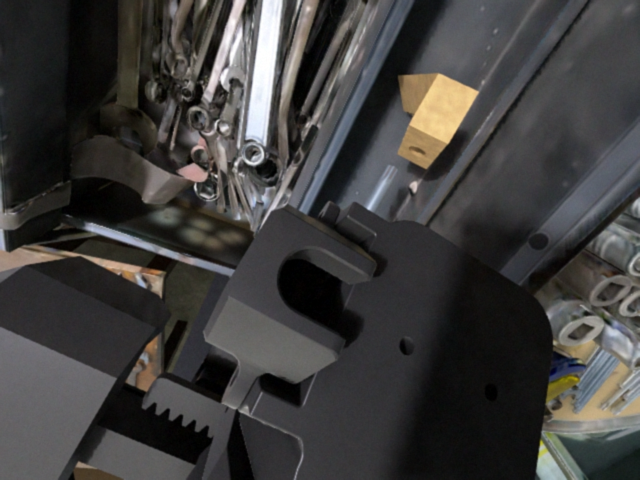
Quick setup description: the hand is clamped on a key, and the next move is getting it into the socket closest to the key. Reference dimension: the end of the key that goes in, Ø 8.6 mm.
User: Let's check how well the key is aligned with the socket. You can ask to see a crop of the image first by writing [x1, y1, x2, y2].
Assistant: [350, 120, 450, 220]
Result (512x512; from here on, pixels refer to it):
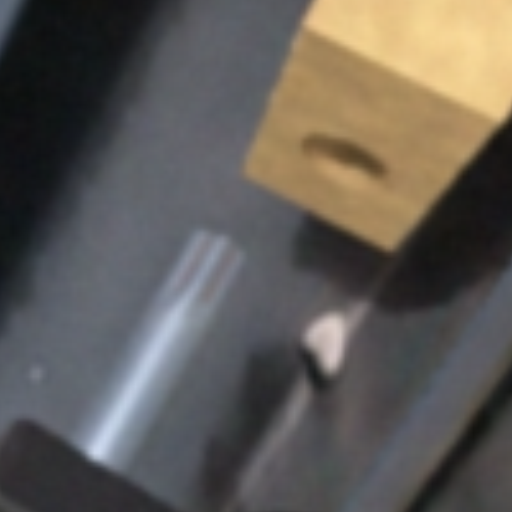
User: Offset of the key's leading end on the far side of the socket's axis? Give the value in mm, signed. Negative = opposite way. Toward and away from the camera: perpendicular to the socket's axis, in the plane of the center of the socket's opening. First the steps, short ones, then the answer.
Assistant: Leading end at [221, 245], socket at [346, 163]
Gap along the axis ≈ 13.8 mm
Pushed straight in, it lands at [279, 146]
Its miss has a component of 15.1 px to the far side
Scale that way ≈ 3.38 px/mm
Offset = 15.1 / 3.38 = 4.5 mm
So: 4.5
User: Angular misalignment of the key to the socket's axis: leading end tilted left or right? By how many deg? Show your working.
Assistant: Leading end at [221, 245]
20 mm back along its center line: [139, 385]
If it were straight, that would be at [138, 387]
The difference has a component of 0.4 px right
At about 8.22 px/mm, that's 0.4 / 8.22 = 0.0 mm
Its rear end leans asin(0.0 / 20) = 0° that way
So: 0 degrees
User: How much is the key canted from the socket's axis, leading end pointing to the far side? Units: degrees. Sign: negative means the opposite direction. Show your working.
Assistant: If it were straight, the key would be seen about 72° from end-on
It's seen about 68° from end-on
Its rear end leans 72 - 68 = 4° to the near side, so its leading end points to the far side
So: 4
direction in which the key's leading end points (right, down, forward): [0.51, -0.86, 0.04]
